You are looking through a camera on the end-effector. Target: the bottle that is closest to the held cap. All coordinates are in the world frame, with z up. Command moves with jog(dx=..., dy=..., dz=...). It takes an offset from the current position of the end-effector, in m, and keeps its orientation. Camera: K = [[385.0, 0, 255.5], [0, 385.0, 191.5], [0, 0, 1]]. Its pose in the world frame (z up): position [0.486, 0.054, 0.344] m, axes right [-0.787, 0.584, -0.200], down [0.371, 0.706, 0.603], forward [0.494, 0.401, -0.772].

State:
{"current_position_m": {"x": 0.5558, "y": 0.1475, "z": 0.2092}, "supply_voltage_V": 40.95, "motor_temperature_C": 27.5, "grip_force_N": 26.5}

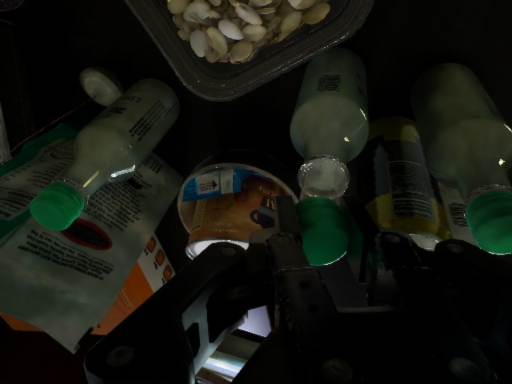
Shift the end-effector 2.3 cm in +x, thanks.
jog(dx=0.0230, dy=0.0000, dz=0.0000)
